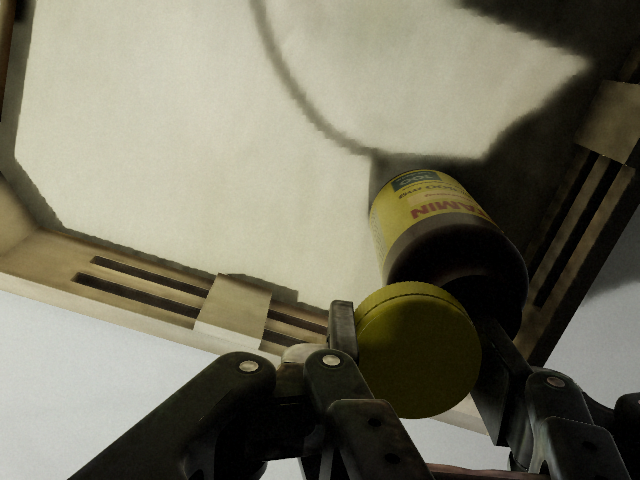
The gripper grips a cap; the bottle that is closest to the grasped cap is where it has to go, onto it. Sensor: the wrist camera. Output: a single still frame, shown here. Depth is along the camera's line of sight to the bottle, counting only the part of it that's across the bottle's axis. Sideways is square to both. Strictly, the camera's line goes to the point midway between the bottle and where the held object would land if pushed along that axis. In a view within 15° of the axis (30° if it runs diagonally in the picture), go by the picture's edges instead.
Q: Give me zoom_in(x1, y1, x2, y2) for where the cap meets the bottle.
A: zoom_in(190, 110, 560, 480)
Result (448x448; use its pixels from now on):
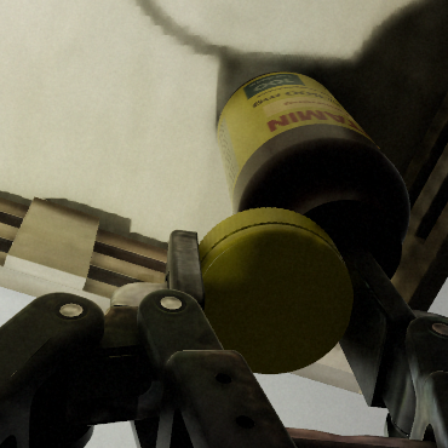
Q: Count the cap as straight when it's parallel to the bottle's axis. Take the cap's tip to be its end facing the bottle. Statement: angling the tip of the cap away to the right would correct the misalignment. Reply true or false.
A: true
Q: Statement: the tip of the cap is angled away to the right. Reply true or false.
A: false
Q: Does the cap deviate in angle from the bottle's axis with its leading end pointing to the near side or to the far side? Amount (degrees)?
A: far side, 4°
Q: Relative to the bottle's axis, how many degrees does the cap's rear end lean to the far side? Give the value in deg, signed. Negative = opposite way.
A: -4
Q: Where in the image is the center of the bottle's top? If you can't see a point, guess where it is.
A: x=340, y=254
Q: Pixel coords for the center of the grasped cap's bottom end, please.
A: x=264, y=278
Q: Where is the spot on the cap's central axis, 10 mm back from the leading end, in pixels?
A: x=270, y=297
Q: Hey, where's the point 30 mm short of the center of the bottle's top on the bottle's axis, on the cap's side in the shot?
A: x=374, y=321
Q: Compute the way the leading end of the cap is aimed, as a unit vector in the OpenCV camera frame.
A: [0.02, -0.28, 0.96]
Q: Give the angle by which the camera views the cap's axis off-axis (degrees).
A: 28°
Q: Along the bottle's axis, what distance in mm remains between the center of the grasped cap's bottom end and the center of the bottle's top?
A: 4.7 mm
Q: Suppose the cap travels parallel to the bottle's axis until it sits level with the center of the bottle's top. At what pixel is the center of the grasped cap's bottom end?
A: x=262, y=269
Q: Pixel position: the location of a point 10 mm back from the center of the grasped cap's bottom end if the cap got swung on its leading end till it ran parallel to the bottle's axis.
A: x=270, y=299
